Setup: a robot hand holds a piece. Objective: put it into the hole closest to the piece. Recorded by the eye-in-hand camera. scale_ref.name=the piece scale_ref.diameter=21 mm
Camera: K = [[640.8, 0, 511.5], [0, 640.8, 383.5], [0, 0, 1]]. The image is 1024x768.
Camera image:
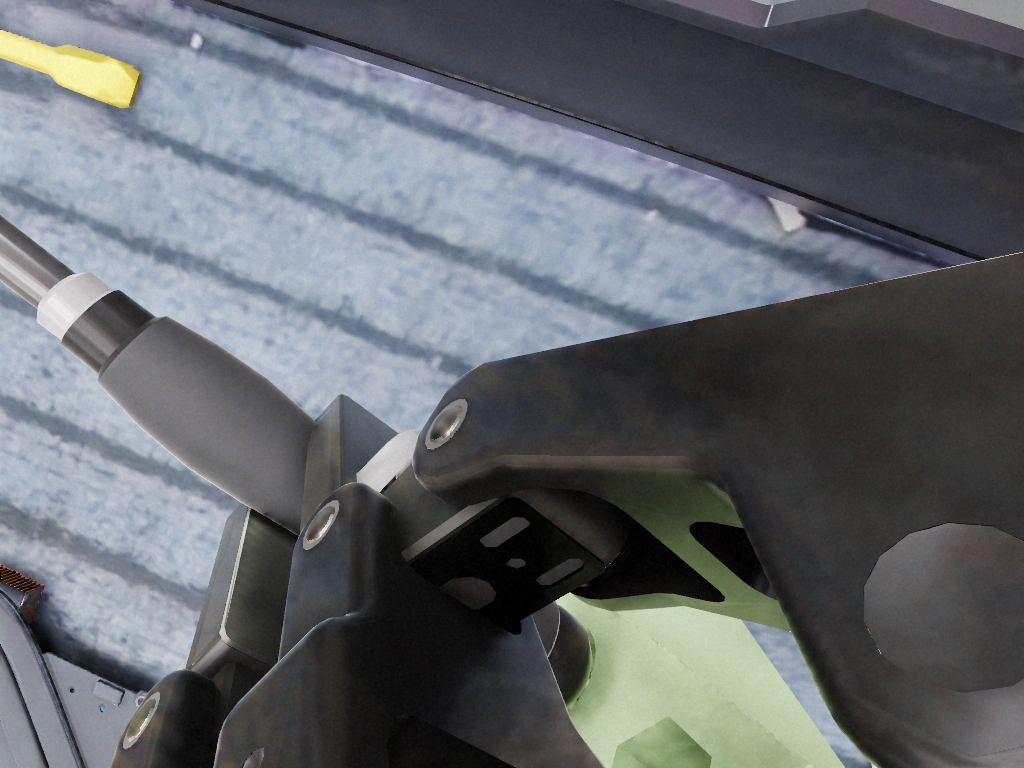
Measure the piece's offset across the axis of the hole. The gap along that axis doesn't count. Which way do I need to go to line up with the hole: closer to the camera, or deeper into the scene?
Deeper into the scene.

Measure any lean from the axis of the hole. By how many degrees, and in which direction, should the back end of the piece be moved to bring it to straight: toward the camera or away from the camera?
3°, toward the camera

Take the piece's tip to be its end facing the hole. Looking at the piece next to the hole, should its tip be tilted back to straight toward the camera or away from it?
Its tip should be tilted back away from the camera.

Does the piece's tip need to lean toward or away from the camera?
It needs to lean away from the camera.
